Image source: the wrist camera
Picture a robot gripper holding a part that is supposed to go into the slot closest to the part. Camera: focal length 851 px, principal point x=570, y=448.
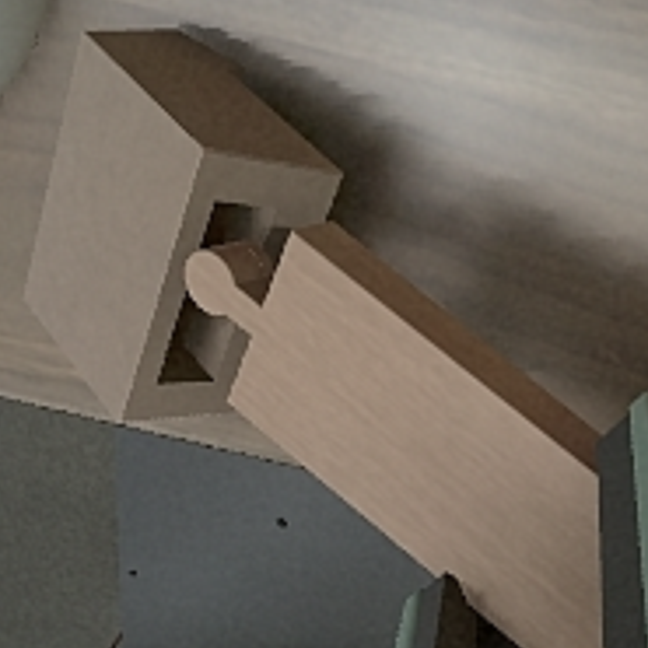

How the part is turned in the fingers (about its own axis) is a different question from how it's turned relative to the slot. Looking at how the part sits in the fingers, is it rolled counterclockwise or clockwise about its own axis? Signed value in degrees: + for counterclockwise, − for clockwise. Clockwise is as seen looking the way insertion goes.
+2.3

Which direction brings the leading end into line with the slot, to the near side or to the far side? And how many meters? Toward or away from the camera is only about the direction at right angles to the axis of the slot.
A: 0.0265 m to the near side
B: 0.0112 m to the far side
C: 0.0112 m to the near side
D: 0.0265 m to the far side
B

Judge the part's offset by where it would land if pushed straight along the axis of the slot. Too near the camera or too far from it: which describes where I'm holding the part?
Too near the camera.

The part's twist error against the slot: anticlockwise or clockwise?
The twist error is anticlockwise.

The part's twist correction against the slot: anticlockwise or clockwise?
The twist correction is clockwise.

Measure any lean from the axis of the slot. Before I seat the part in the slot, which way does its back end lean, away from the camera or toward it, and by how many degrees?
Away from the camera, by 15.7 degrees.
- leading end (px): x=208, y=258
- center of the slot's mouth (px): x=214, y=298
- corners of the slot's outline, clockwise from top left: x=214, y=200, x=276, y=208, x=215, y=381, x=155, y=384
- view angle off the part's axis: 59.2°
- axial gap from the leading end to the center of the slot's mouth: 0.0027 m
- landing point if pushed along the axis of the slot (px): x=200, y=250
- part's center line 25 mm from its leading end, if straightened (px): x=283, y=338
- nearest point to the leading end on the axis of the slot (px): x=222, y=306
